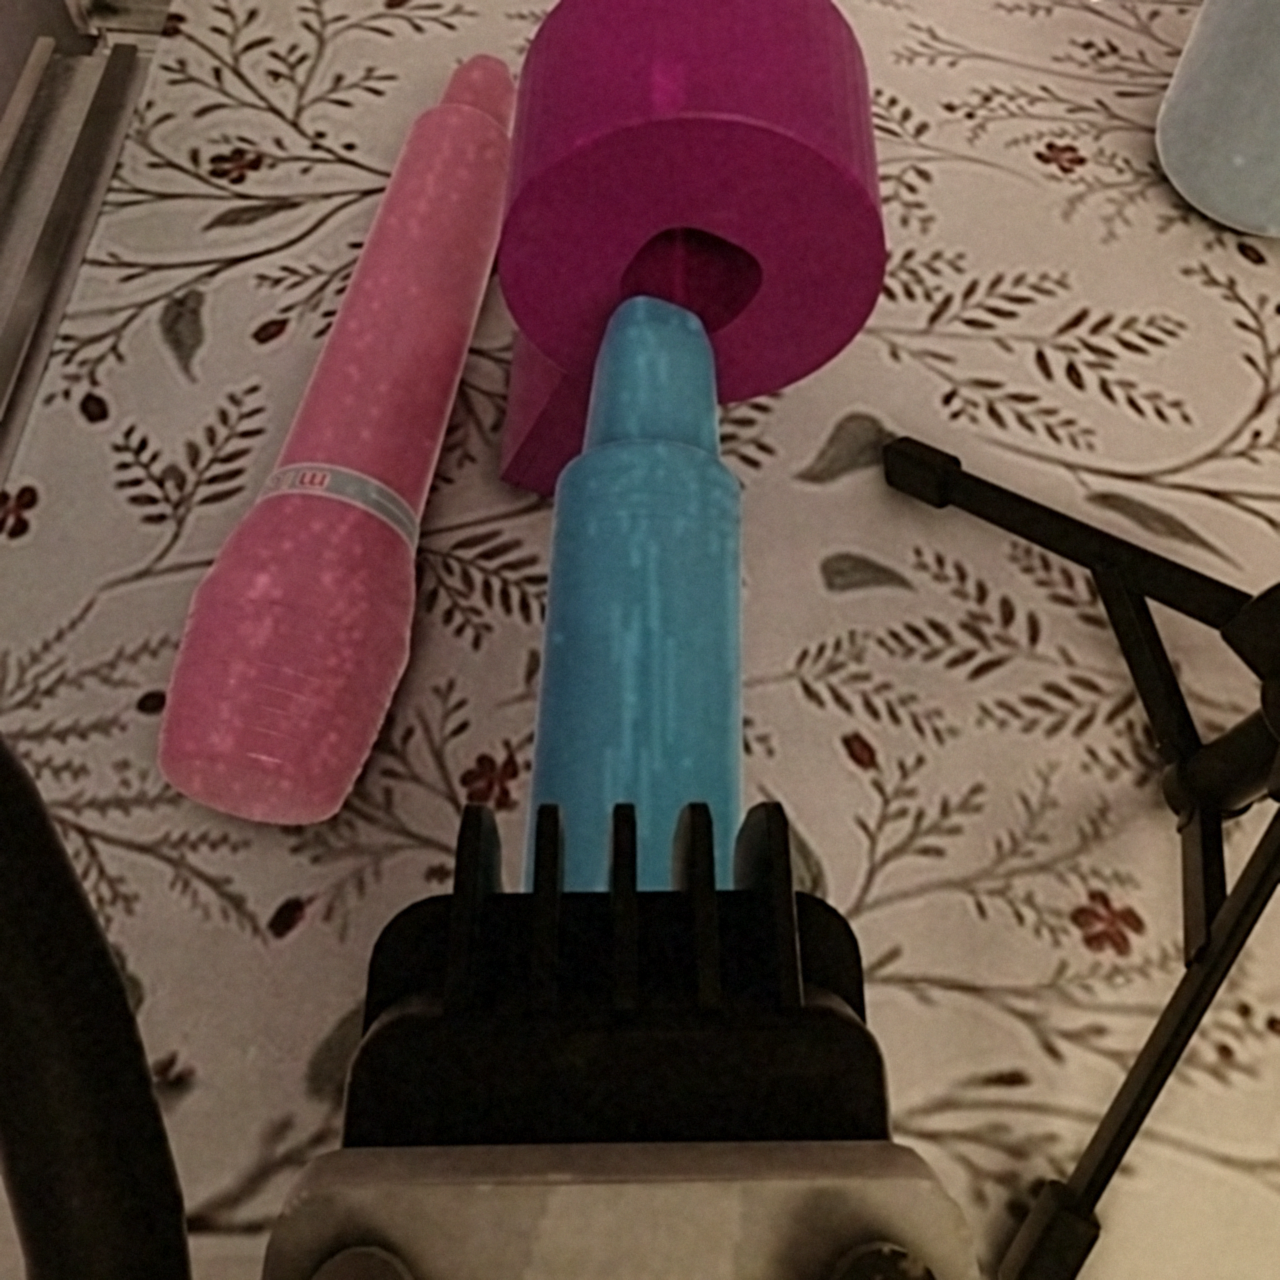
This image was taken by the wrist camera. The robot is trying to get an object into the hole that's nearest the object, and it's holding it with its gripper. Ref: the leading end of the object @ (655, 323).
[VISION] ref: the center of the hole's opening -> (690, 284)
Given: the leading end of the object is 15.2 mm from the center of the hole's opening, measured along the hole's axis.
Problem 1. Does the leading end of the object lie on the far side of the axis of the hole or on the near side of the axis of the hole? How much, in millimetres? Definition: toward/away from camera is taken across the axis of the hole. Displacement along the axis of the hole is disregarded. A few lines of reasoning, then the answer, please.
Leading end at (655, 323), hole at (690, 284)
Gap along the axis ≈ 15.2 mm
Pushed straight in, it lands at (657, 263)
Its miss has a component of 19.8 px to the near side
Scale that way ≈ 3.87 px/mm
Offset = 19.8 / 3.87 = 5.1 mm
=> near side, 5.1 mm
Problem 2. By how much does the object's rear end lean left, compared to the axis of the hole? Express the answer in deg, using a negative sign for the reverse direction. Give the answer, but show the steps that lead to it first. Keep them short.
Leading end at (655, 323)
50 mm back along its center line: (646, 562)
If it were straight, that would be at (649, 549)
The difference has a component of 3.6 px left
At about 5.94 px/mm, that's 3.6 / 5.94 = 0.6 mm
Its rear end leans asin(0.6 / 50) = 1° that way, so its leading end points right
=> 1
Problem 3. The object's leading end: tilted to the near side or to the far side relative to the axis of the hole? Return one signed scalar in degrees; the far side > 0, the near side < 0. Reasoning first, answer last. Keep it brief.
If it were straight, the object would be seen about 46° from end-on
It's seen about 52° from end-on
Its rear end leans 52 - 46 = 6° to the far side, so its leading end points to the near side
=> -6
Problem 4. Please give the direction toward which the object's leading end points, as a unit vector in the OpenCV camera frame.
[0.04, -0.92, 0.38]
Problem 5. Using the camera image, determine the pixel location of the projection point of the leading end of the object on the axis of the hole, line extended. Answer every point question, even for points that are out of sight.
(689, 342)
